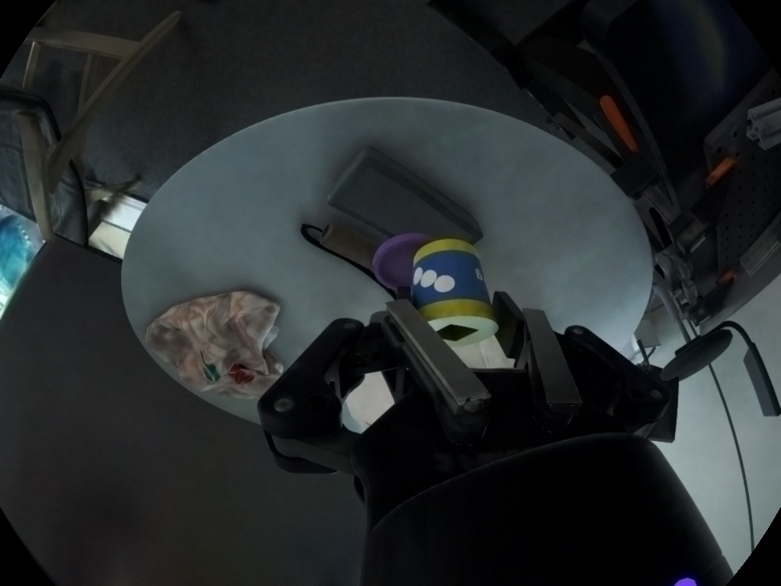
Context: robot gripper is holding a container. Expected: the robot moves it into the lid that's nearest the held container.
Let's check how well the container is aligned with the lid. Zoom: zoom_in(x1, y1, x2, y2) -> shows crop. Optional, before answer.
zoom_in(340, 170, 590, 420)
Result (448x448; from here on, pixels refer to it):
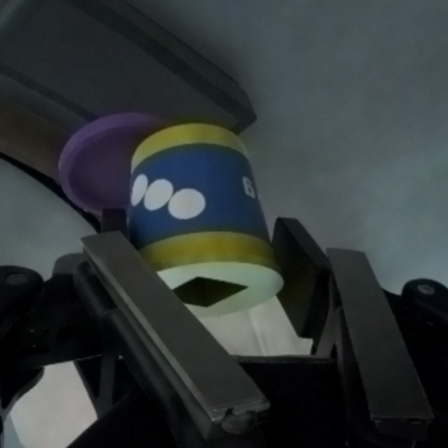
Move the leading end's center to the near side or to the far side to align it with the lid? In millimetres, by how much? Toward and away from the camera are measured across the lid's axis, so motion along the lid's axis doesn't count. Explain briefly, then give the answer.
Leading end at [188, 157], lid at [126, 175]
Gap along the axis ≈ 15.6 mm
Pushed straight in, it lands at [181, 126]
Its miss has a component of 39.6 px to the near side
Scale that way ≈ 2.01 px/mm
Offset = 39.6 / 2.01 = 19.7 mm
Answer: 19.7 mm to the far side
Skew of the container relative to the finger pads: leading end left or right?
left
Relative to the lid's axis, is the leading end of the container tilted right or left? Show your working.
Leading end at [188, 157]
30 mm back along its center line: [197, 239]
If it were straight, that would be at [203, 227]
The difference has a component of 6.9 px left
At about 3.33 px/mm, that's 6.9 / 3.33 = 2.1 mm
Its rear end leans asin(2.1 / 30) = 4° that way, so its leading end points right
Answer: right
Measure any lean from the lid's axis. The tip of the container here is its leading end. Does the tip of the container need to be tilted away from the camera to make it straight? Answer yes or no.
yes
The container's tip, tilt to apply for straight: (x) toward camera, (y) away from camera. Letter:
y
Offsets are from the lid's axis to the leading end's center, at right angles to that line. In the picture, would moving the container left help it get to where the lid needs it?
Yes
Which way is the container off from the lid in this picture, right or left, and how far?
Right, 22.5 mm
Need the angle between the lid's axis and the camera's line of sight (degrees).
46
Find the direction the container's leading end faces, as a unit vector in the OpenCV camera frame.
[0.00, -0.89, 0.46]
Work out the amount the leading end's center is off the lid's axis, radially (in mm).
29.9
